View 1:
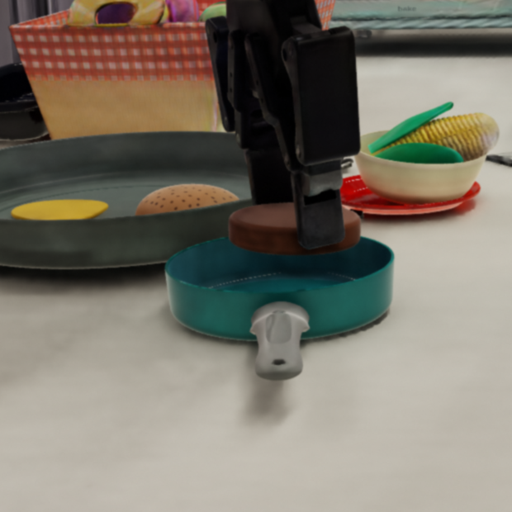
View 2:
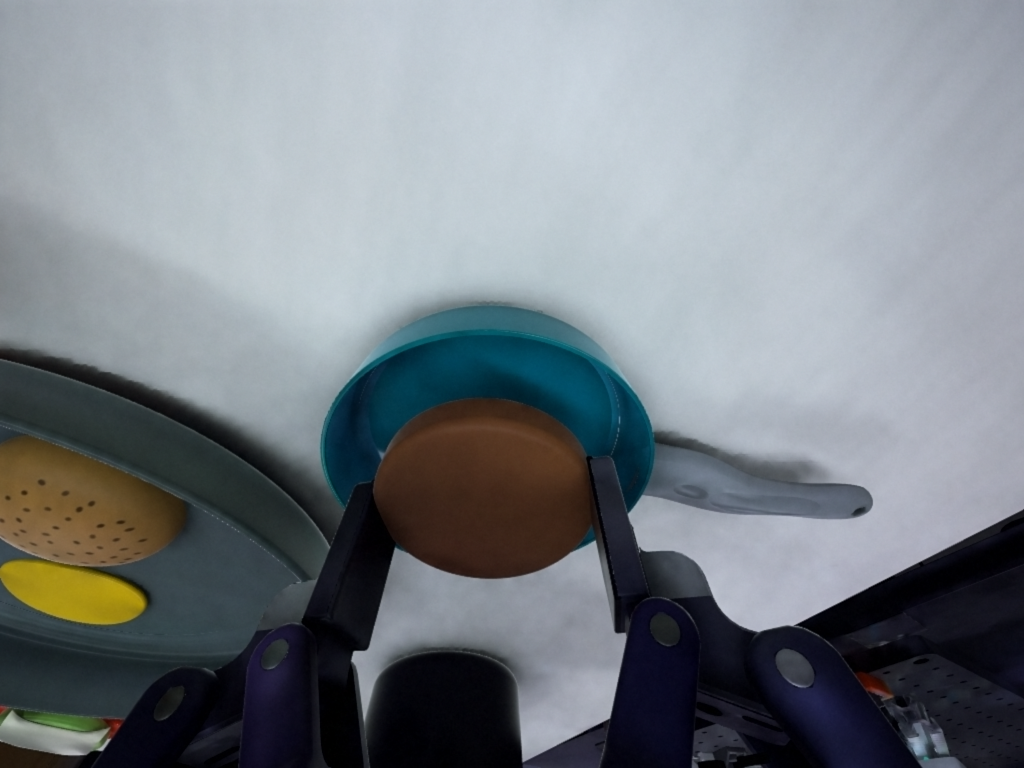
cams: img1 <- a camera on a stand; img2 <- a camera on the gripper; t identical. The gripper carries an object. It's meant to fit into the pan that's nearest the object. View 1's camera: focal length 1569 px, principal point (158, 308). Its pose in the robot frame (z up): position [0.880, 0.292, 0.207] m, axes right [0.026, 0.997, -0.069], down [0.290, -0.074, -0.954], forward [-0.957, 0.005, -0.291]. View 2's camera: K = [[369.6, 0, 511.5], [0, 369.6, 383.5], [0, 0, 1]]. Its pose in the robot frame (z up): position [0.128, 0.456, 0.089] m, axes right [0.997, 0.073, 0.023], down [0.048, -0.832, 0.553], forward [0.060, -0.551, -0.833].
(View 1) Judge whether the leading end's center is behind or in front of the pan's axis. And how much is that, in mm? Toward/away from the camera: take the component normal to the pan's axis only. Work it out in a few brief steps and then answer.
View 1: leading end at (293, 241), pan at (278, 259)
View 2: leading end at (487, 480), pan at (490, 477)
Let g be the gap along the axis, d the offset away from view 1's camera, and s the offset to the right in view 1
s ≈ 7.9 mm
In view 1 it looks 8.6 mm out along the axis: 0.96 g + 0.27 d = 8.6
In view 2 it looks -0.9 mm across the axis (right is positive): -0.99 d + 0.11 s = -0.9
Solving: g = 8.5 mm, d = 1.8 mm
=> Behind, 1.8 mm
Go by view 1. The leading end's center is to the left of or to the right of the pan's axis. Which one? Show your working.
Leading end at (293, 241), pan at (278, 259)
Gap along the axis ≈ 8.5 mm
Pushed straight in, it lands at (294, 257)
Its miss has a component of 15.9 px to the right
Scale that way ≈ 2.02 px/mm
Offset = 15.9 / 2.02 = 7.9 mm
=> Right
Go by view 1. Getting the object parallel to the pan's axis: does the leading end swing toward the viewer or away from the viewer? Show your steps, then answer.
If it were straight, the object would be seen about 75° from end-on
It's seen about 77° from end-on
Its back end leans 77 - 75 = 2° away from the viewer, so its leading end points toward the viewer
=> Away
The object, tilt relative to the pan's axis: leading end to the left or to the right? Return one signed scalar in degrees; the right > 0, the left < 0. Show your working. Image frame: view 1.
Leading end at (293, 241)
10 mm back along its center line: (294, 221)
If it were straight, that would be at (293, 221)
The difference has a component of 1.2 px to the right
At about 2.03 px/mm, that's 1.2 / 2.03 = 0.6 mm
Its back end leans asin(0.6 / 10) = 3° that way, so its leading end points to the left
=> -3
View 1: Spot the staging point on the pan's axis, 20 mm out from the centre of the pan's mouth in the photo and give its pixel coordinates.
(276, 220)
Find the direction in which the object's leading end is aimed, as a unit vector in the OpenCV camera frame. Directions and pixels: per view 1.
[0.01, 0.96, 0.26]
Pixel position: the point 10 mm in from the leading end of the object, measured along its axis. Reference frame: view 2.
(485, 505)
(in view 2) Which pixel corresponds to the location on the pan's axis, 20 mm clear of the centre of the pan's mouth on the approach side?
(488, 528)
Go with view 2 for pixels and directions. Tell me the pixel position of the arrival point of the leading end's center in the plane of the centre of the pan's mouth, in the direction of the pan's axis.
(488, 461)
